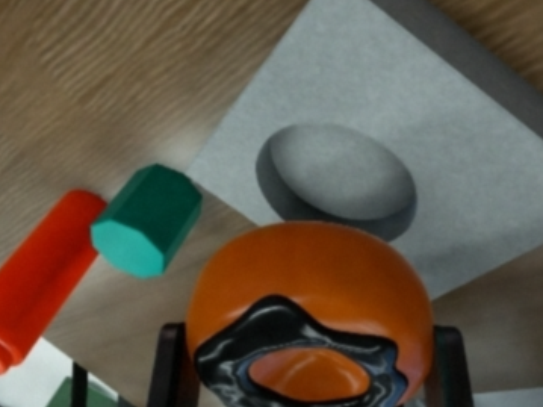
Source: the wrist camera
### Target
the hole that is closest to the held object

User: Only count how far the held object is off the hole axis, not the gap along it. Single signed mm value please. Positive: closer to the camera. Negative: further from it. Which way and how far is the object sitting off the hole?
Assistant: 18

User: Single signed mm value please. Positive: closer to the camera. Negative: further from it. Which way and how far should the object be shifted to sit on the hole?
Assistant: -18

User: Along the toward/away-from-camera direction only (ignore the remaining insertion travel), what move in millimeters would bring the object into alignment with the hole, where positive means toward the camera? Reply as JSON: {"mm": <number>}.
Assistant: {"mm": -18}

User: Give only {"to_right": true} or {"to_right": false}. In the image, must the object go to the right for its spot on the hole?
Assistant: {"to_right": false}

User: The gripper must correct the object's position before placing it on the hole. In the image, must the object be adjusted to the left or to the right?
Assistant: To the left

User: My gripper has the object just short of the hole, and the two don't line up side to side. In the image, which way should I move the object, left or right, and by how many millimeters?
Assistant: Left, 4 mm

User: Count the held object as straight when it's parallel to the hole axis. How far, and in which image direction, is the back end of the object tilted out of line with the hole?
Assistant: 15° to the right

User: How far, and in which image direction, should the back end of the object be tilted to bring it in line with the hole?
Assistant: 15° to the left
